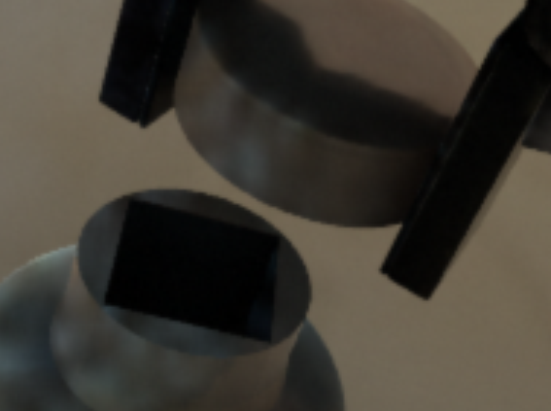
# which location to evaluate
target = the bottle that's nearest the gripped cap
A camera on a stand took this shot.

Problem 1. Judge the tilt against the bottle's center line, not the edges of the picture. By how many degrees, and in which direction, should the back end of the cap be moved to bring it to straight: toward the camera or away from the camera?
2°, away from the camera
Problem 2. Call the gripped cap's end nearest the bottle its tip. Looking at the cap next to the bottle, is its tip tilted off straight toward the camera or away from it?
Its tip is tilted off away from the camera.
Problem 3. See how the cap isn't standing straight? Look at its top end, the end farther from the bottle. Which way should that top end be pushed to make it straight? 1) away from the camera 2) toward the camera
1
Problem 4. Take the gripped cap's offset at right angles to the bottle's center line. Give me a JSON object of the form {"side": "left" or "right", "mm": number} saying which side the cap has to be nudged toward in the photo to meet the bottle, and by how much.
{"side": "left", "mm": 8.5}
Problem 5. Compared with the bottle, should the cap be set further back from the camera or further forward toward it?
Further forward
